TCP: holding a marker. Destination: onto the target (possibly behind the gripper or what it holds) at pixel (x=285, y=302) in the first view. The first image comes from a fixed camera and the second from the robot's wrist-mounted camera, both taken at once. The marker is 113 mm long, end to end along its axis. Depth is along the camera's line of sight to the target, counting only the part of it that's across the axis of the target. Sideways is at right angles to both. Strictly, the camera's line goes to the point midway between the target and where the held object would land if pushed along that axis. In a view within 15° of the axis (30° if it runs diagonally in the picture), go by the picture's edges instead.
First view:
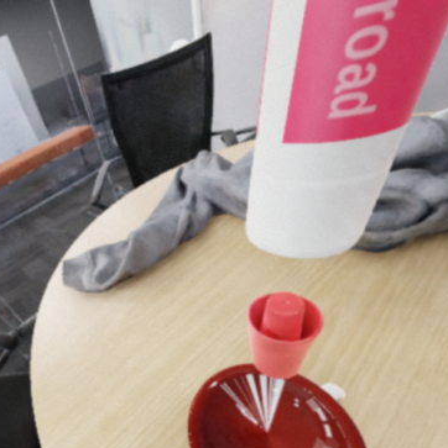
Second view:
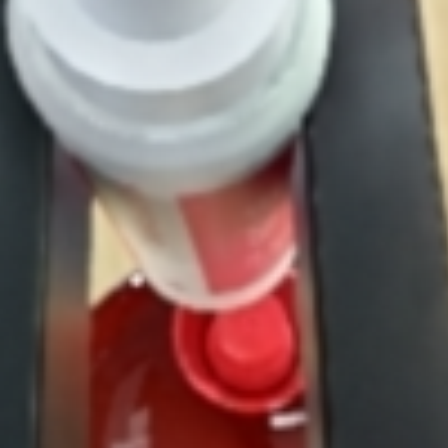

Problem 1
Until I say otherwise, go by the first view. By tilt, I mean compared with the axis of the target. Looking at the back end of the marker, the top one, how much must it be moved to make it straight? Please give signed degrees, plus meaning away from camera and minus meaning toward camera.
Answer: -5°

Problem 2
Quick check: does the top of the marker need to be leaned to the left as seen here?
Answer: Yes.

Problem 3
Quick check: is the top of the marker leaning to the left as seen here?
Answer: No.

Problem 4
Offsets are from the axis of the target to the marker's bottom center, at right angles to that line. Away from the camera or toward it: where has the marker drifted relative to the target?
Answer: Toward it

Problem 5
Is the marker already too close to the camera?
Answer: Yes

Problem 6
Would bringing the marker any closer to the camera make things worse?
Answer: Yes
